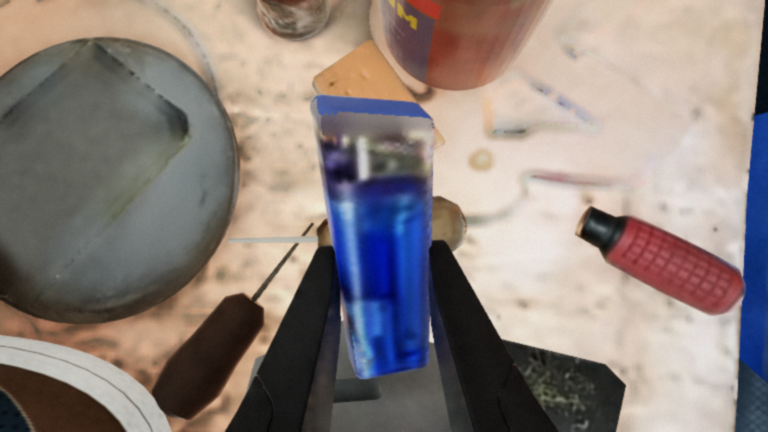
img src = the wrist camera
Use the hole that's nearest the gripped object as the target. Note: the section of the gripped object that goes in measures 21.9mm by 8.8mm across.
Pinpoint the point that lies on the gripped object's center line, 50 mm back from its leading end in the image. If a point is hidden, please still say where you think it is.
(380, 229)
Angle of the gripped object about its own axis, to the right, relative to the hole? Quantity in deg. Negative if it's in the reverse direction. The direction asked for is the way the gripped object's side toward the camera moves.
8
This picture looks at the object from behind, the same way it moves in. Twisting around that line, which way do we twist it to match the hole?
Clockwise.
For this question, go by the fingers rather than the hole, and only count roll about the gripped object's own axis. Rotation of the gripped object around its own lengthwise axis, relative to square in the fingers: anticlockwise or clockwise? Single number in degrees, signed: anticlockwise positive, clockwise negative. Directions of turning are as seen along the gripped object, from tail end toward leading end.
10
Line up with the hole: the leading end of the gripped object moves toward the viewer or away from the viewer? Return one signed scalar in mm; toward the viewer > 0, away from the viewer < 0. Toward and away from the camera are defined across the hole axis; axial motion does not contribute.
-6.9
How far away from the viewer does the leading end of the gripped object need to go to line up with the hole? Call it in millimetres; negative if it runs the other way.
6.9
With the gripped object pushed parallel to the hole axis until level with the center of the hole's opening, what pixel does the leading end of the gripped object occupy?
(392, 401)
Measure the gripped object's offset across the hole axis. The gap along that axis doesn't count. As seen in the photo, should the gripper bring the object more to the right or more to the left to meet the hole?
It should bring it more to the left.
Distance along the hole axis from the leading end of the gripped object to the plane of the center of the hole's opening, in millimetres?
14.5 mm
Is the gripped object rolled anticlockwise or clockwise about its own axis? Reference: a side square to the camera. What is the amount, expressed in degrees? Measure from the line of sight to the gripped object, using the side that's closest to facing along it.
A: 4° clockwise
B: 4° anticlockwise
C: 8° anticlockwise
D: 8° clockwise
C
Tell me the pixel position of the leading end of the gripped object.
(389, 364)
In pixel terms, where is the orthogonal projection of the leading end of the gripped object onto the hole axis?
(339, 353)
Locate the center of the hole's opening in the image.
(344, 390)
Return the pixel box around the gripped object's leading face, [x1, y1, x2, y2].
[351, 347, 428, 381]
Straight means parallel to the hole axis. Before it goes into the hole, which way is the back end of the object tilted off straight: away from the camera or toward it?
The back end is tilted 12° toward the camera.
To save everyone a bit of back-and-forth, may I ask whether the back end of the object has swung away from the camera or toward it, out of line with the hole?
Toward
